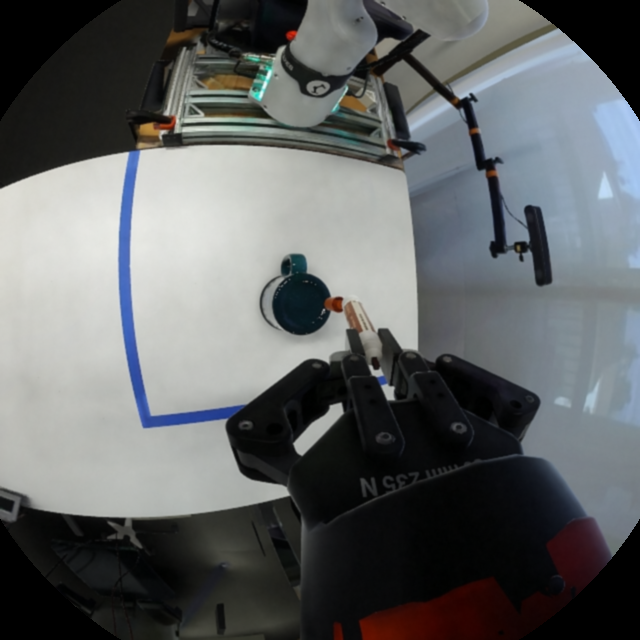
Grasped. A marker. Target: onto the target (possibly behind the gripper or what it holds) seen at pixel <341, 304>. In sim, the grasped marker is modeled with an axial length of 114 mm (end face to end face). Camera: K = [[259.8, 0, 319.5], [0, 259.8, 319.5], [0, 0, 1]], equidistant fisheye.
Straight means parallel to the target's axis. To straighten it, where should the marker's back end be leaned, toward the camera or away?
It should be leaned away from the camera.
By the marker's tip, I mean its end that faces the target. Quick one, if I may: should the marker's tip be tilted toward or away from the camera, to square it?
Toward
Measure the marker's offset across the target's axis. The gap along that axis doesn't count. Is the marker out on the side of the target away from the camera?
No
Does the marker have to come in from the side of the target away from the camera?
No
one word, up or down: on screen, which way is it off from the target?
up
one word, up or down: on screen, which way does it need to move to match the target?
down
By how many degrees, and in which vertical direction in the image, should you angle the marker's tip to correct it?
18° down
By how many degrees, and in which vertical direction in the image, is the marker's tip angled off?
18° up
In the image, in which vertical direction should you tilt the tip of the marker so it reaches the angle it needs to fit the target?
Down
